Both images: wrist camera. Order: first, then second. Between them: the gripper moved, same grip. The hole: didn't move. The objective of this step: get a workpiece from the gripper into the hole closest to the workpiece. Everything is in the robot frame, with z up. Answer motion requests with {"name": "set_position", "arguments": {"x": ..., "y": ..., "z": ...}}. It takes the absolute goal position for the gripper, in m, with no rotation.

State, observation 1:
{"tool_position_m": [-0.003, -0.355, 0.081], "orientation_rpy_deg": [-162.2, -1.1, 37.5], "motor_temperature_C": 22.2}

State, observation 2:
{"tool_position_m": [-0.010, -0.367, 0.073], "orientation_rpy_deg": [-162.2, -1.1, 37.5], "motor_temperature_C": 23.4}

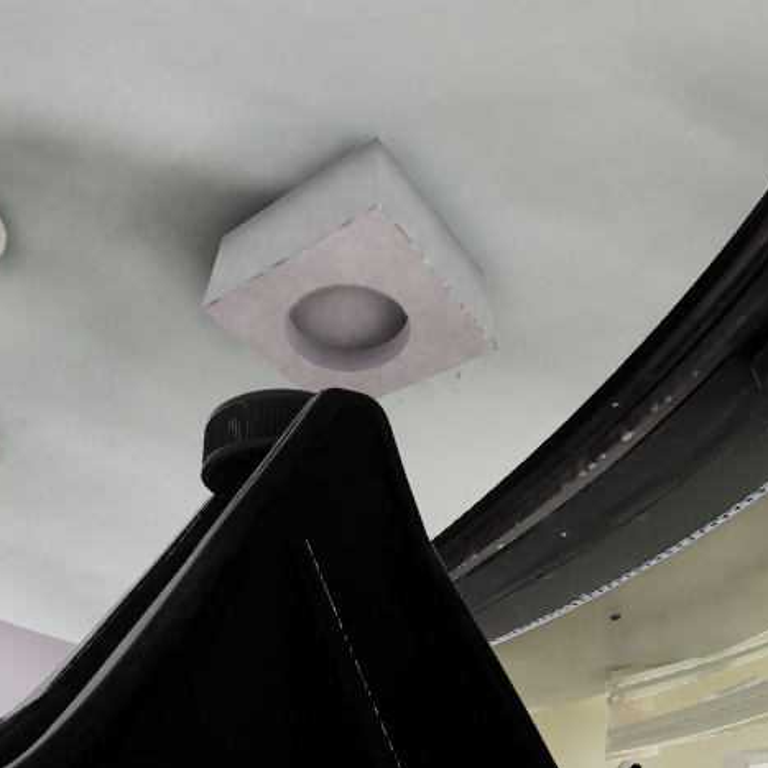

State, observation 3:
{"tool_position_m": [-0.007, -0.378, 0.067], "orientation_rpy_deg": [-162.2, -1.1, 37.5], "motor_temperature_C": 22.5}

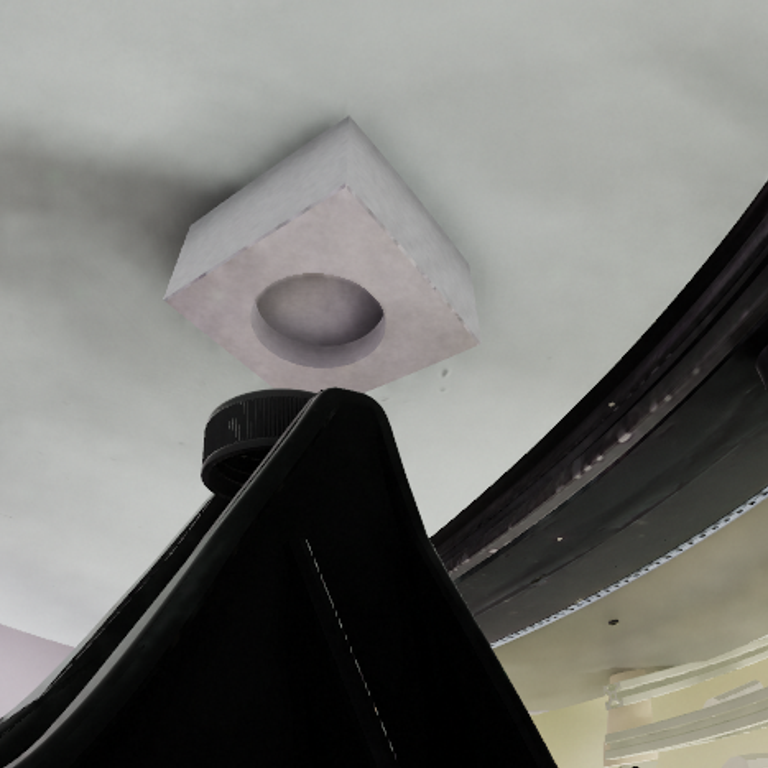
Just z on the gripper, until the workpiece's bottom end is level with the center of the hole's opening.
{"name": "set_position", "arguments": {"x": -0.007, "y": -0.378, "z": 0.036}}
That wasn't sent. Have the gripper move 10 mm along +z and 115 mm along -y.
{"name": "set_position", "arguments": {"x": -0.007, "y": -0.493, "z": 0.077}}
